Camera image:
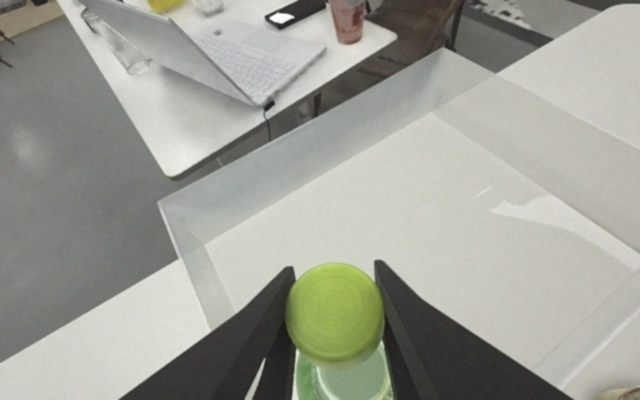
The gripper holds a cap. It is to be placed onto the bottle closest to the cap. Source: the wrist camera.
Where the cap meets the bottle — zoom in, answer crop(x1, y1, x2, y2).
crop(240, 220, 420, 400)
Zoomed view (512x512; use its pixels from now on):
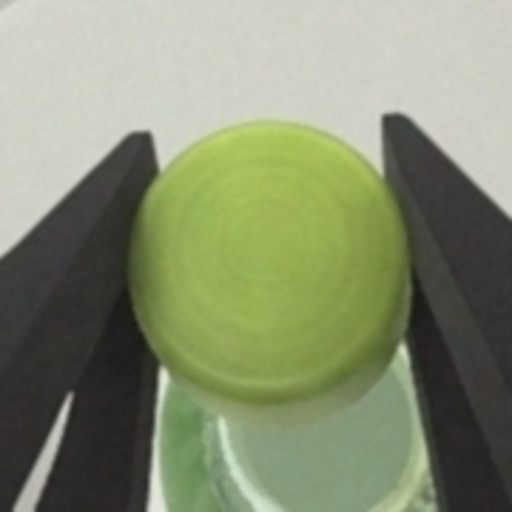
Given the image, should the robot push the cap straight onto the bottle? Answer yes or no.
No. Swing the cap's back end 5° down in the image, pivoting on its bottom. Move the cap 3.4 mm right and 9.7 mm down in the image. Then guide it straight on.
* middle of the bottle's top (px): x=320, y=405
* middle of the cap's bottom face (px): x=274, y=281
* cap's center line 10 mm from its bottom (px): x=266, y=249
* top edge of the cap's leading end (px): x=271, y=157
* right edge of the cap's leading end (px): x=409, y=276
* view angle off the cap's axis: 19°
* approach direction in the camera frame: [0.13, 0.56, 0.82]
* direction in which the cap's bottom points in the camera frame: [0.13, 0.63, 0.76]
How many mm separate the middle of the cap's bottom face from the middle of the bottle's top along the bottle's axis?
Unclear when looking along the axis: about 25 to 39 mm. A side view would help.
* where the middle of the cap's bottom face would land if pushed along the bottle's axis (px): x=291, y=326
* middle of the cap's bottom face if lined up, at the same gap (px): x=309, y=375
